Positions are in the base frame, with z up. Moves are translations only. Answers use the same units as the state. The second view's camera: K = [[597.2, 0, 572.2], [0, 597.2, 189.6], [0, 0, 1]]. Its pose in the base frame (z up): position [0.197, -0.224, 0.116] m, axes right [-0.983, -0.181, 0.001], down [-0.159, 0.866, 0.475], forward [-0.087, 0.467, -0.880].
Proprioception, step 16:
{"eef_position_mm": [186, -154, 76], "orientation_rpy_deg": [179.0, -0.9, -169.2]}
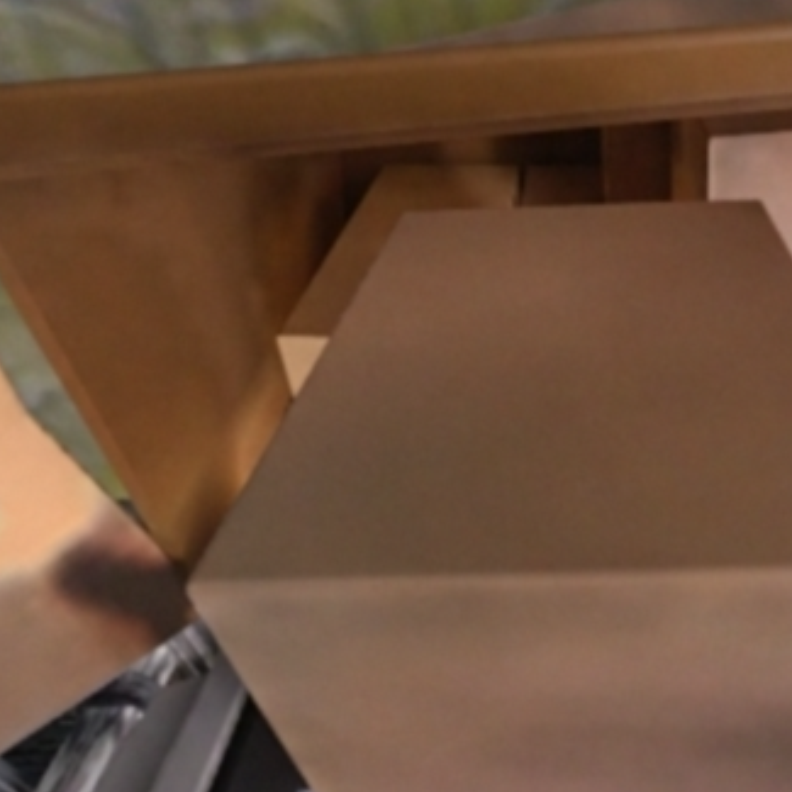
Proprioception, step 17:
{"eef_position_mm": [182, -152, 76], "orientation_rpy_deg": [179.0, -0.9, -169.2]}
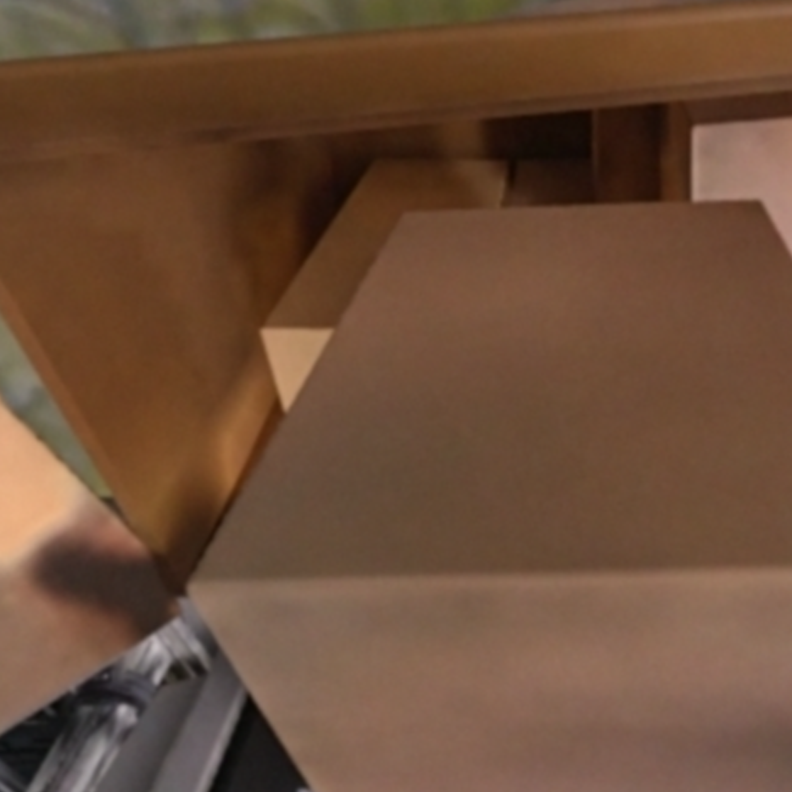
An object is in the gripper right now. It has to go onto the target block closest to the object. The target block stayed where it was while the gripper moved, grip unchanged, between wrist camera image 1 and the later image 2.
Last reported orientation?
[179.0, -0.9, -169.2]

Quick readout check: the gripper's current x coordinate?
182 mm

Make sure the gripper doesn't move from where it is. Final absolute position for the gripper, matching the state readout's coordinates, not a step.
[182, -152, 76]
